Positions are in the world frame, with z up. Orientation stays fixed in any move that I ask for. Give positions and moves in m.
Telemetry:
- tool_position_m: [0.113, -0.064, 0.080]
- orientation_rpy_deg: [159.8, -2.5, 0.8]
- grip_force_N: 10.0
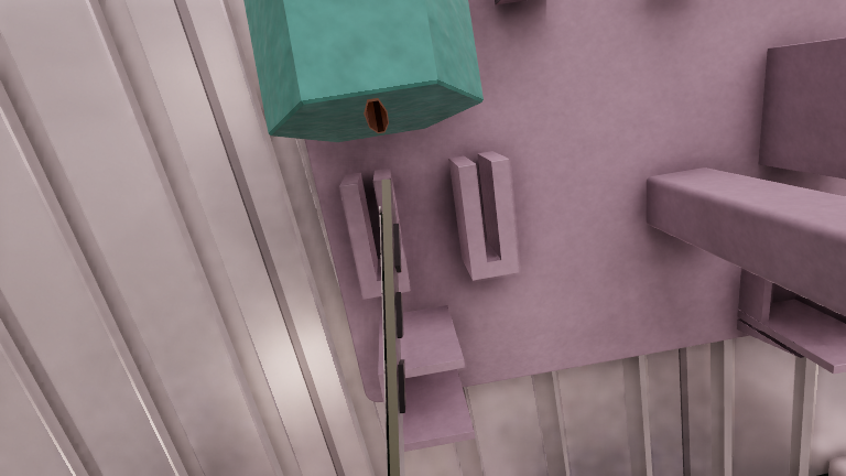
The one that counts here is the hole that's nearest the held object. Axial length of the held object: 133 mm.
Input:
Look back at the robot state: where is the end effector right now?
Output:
[0.113, -0.064, 0.080]
